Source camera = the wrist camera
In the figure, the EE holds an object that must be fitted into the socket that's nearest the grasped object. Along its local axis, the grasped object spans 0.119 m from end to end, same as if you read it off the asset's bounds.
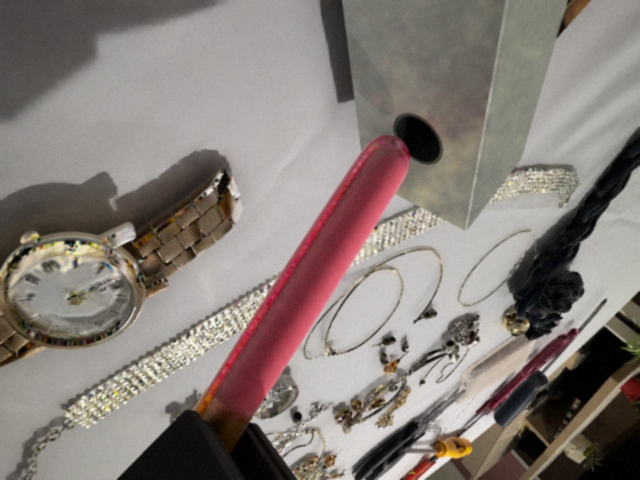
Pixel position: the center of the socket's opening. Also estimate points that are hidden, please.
(417,140)
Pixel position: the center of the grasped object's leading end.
(398,141)
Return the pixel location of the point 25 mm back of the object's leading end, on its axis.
(342,226)
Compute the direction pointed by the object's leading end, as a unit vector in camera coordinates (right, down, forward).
[0.54, -0.82, 0.19]
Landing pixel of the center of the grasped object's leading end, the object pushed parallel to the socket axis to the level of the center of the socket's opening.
(407,131)
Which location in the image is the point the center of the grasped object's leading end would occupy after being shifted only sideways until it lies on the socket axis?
(408,150)
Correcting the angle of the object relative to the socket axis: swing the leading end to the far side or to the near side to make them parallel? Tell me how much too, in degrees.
8° to the far side
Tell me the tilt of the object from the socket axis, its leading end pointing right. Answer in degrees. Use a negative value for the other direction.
-8
